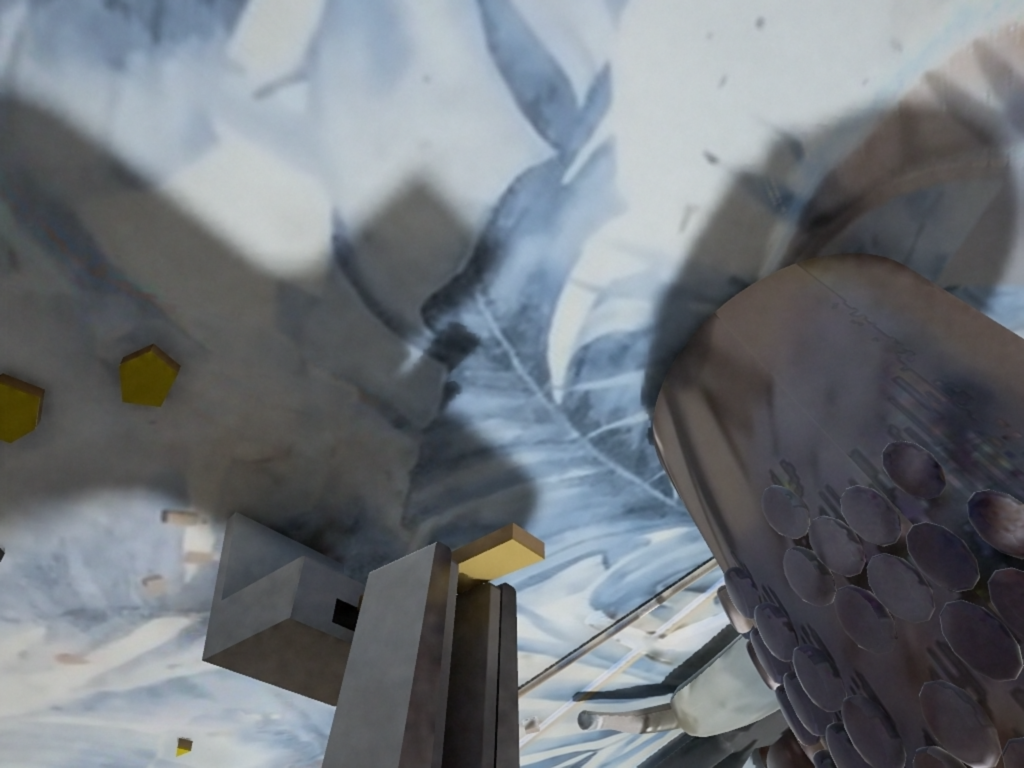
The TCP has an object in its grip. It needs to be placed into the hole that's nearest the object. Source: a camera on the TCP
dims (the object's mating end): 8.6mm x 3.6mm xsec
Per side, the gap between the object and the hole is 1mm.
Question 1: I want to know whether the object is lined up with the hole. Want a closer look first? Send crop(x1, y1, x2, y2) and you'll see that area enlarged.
crop(300, 560, 410, 670)
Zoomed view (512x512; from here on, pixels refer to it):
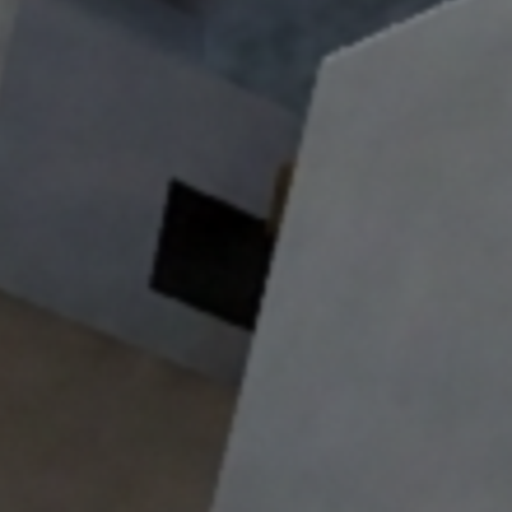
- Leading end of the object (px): (330, 232)
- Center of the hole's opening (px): (248, 271)
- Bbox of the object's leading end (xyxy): [259, 167, 397, 297]
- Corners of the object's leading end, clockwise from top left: (273, 167), (397, 226), (385, 297), (259, 238)
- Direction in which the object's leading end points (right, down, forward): [-0.76, 0.44, 0.48]
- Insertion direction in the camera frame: [-0.76, 0.46, 0.47]
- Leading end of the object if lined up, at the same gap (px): (284, 254)
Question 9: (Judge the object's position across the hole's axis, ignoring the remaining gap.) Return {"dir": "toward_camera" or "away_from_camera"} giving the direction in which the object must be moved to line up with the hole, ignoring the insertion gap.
{"dir": "toward_camera"}
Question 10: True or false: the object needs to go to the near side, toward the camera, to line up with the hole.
True
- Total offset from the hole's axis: 3.1 mm
